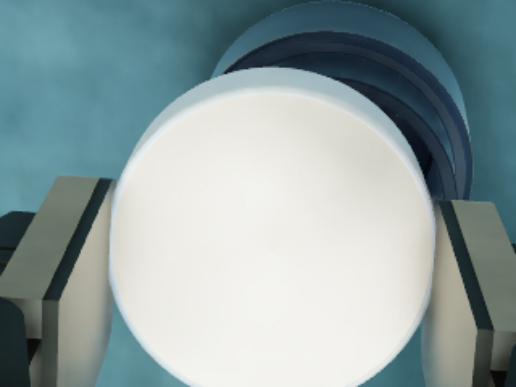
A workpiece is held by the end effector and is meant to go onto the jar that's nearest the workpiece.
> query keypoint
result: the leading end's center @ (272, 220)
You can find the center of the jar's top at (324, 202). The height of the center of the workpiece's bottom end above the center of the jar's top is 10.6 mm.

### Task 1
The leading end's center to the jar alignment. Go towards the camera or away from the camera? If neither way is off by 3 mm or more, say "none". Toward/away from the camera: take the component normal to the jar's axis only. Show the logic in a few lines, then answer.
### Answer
Leading end at (272, 220), jar at (324, 202)
Gap along the axis ≈ 10.6 mm
Pushed straight on, it lands at (279, 187)
Its miss has a component of 7.0 px towards the camera
Scale that way ≈ 6.78 px/mm
Offset = 7.0 / 6.78 = 1.0 mm
Answer: none

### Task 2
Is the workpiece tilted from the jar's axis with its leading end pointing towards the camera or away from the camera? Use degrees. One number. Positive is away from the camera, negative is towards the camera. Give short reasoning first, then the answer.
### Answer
Leading end at (272, 220)
10 mm back along its center line: (271, 245)
If it were straight, that would be at (265, 254)
The difference has a component of 9.9 px towards the camera
At about 7.55 px/mm, that's 9.9 / 7.55 = 1.3 mm
Its tail end leans asin(1.3 / 10) = 7° that way, so its leading end points away from the camera
Answer: +7

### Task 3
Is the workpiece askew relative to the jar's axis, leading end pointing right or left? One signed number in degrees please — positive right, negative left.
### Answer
-3
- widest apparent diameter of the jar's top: 266 px
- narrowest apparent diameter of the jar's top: 242 px
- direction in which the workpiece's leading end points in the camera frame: [0.05, -0.14, 0.99]
